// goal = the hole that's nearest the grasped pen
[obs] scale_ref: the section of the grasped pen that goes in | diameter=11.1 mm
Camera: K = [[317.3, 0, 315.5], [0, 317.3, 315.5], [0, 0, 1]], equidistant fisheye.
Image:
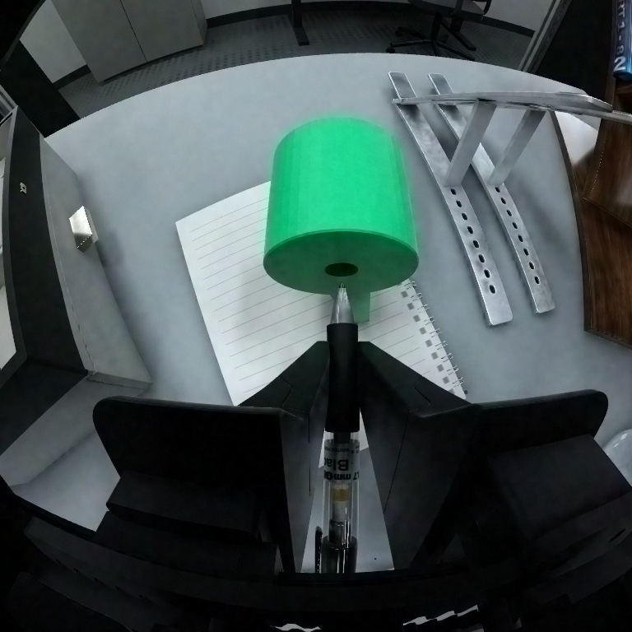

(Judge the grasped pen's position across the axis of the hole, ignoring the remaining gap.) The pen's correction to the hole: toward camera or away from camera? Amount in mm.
Toward camera, 5 mm.
